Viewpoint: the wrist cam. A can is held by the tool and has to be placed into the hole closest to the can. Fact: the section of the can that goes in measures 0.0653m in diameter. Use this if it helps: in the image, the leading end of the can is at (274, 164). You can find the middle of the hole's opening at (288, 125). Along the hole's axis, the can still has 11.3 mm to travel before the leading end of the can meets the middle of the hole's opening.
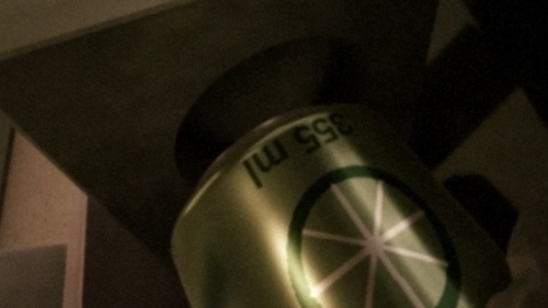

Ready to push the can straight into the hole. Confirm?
No. Swing the can's tail end 4° left and 6° toward the camera, pivoting on its leading end. Shift the can 9 mm right and 2 mm away from the camera. Then slide it straight in.

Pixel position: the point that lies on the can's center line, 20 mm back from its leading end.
(311, 223)

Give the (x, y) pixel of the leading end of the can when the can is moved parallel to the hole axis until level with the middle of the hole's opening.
(260, 136)
